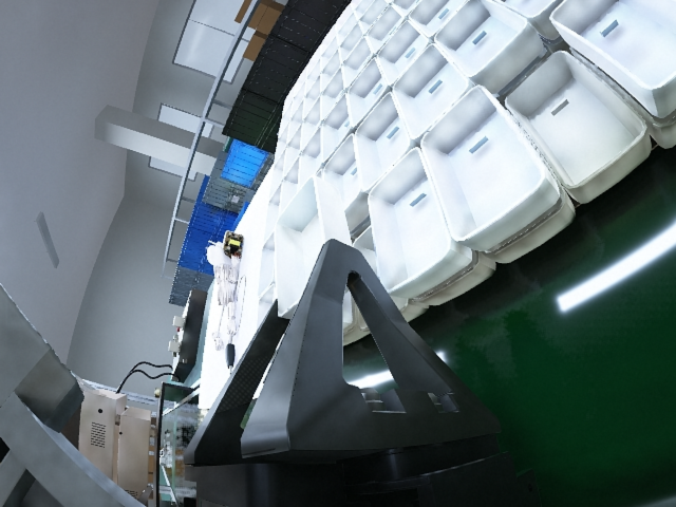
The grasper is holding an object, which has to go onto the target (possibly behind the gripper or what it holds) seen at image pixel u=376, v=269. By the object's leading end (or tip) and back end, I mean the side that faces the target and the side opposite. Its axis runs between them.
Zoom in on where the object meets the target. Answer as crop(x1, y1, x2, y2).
crop(220, 140, 480, 400)
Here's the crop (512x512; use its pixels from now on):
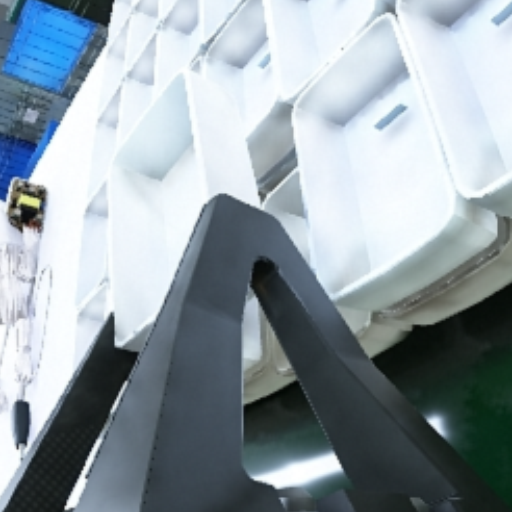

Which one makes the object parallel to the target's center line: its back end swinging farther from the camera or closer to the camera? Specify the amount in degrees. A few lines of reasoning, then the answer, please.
Leading end at (214, 222)
10 mm back along its center line: (178, 209)
If it were straight, that would be at (176, 210)
The difference has a component of 1.3 px closer to the camera
At about 1.69 px/mm, that's 1.3 / 1.69 = 0.8 mm
Its back end leans asin(0.8 / 10) = 5° that way, so its leading end points farther from the camera
So: farther, 5°

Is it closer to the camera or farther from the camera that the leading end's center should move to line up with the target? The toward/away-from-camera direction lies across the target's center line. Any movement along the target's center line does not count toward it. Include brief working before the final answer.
Leading end at (214, 222), target at (308, 253)
Gap along the axis ≈ 31.6 mm
Pushed straight on, it lands at (318, 255)
Its miss has a component of 10.2 px closer to the camera
Scale that way ≈ 2.22 px/mm
Offset = 10.2 / 2.22 = 4.6 mm
So: farther

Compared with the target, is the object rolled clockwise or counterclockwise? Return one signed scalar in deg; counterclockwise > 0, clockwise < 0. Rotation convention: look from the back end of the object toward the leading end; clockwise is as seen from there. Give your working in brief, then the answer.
Across its leading end, its midline runs from (175, 261) to (258, 177)
Matched to the target, that would run from (174, 253) to (260, 185)
So it's rolled about 8° counterclockwise
So: 8
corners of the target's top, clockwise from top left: (258, 200), (340, 126), (377, 328), (272, 383)
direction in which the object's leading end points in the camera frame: [0.80, 0.29, 0.53]
